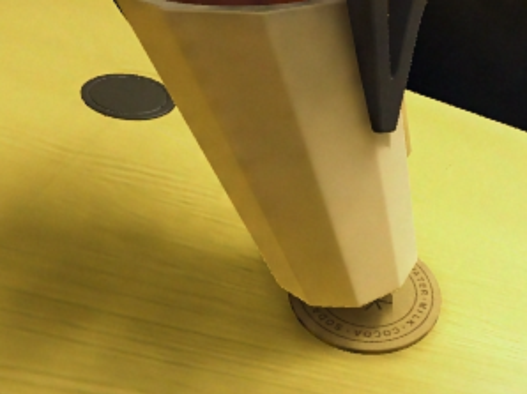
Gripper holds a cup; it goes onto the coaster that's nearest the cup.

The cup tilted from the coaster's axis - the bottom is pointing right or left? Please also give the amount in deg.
Right, 10 degrees

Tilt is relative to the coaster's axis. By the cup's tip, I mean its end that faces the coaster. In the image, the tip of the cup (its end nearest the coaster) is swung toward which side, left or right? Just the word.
right

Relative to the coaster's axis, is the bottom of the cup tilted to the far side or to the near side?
Near side

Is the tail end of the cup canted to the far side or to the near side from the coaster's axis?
Far side

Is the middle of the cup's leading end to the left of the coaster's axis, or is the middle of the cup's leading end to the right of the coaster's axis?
Left

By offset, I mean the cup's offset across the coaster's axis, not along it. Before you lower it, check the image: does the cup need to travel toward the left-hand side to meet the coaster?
No

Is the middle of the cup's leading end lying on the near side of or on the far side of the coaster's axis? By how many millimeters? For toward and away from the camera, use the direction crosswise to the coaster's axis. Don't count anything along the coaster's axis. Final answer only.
Near side, 2 mm

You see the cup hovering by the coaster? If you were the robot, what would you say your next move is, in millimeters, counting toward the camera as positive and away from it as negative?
-2 mm

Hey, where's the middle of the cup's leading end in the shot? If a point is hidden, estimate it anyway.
(348, 261)

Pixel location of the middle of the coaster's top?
(368, 288)

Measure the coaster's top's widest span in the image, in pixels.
156 px

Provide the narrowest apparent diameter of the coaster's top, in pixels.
112 px

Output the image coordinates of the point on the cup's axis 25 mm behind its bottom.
(334, 218)

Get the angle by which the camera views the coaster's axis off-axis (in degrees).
45 degrees

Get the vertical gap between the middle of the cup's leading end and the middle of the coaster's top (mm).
24 mm

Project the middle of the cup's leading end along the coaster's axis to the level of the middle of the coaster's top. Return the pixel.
(351, 291)
